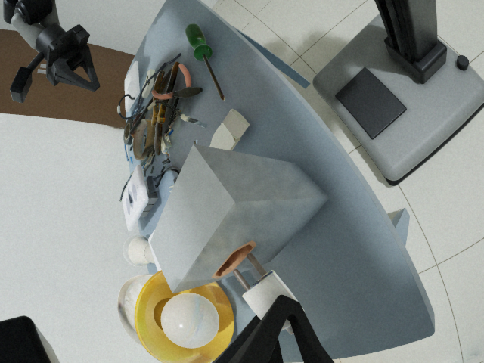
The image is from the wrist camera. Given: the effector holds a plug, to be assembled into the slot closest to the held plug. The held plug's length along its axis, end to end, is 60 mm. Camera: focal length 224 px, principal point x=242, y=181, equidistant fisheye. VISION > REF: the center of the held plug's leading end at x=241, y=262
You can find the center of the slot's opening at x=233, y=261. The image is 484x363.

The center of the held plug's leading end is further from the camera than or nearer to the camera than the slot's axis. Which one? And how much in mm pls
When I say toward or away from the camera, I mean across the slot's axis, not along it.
Hard to tell from this view: probably between 2 mm nearer and 8 mm further. A closer look or another angle would help.
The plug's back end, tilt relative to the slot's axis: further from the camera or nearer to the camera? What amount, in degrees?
1° further
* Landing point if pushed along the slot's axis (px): x=239, y=260
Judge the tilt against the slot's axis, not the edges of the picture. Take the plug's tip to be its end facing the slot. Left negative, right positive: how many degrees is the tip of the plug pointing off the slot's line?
-3°
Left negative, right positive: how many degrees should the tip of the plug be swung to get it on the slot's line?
3°
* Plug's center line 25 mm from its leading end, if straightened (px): x=261, y=291
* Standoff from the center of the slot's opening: 2 mm
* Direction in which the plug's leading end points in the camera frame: [-0.57, -0.64, 0.51]
